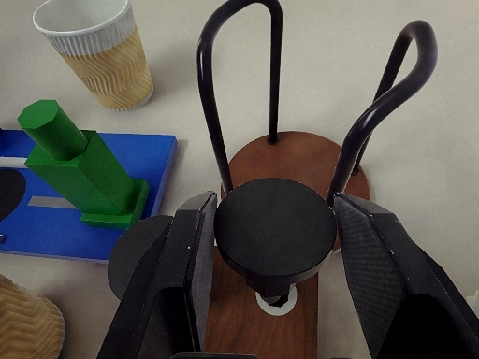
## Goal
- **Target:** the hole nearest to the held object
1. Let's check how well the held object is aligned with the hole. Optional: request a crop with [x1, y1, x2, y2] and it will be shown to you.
[210, 259, 310, 359]
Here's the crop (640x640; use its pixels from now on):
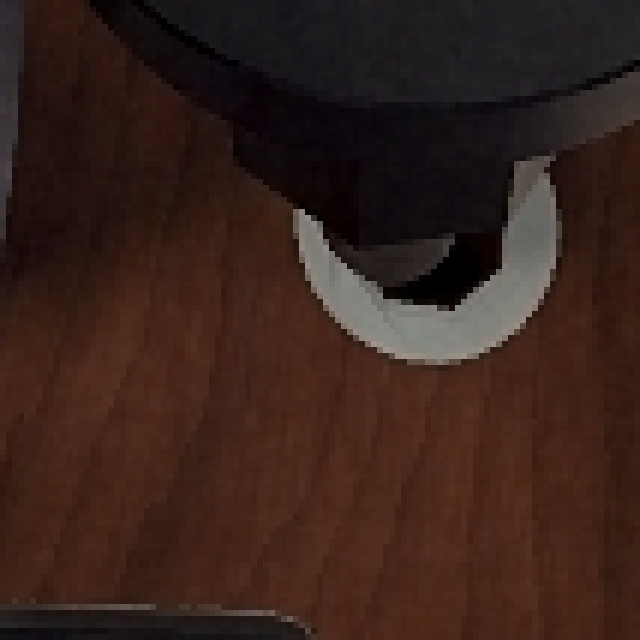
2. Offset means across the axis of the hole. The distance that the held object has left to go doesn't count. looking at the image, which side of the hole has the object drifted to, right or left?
left
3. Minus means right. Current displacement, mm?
3.2 mm
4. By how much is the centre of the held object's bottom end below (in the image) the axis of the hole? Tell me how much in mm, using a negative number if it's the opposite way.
2.5
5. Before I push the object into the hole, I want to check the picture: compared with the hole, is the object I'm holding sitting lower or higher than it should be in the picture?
lower
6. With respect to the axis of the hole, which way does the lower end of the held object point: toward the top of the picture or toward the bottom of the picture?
down
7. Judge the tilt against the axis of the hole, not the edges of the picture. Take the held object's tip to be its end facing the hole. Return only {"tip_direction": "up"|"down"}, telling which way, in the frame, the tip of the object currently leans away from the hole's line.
{"tip_direction": "down"}
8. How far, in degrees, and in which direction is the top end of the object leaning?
2° to the right
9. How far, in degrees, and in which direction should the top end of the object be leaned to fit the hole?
2° to the left
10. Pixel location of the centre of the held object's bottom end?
[386, 236]
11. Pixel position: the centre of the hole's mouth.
[426, 220]
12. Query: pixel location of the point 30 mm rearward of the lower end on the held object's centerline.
[397, 25]
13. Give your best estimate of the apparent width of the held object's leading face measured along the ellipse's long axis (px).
115 px
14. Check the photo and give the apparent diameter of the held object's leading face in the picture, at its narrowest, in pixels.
108 px
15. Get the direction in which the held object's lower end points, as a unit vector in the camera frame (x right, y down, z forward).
[0.05, 0.71, 0.70]
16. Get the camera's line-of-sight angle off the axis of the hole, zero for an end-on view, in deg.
11°
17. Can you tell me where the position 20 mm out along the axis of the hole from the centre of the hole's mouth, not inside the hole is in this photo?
[431, 157]
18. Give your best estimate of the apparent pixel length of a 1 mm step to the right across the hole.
13.1
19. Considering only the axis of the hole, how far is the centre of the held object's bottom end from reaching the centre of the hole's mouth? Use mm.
Hard to tell when looking along the axis: about 2 to 18 mm. A look from the side would settle it.
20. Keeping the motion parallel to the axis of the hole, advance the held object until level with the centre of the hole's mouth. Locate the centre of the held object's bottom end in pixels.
[386, 255]
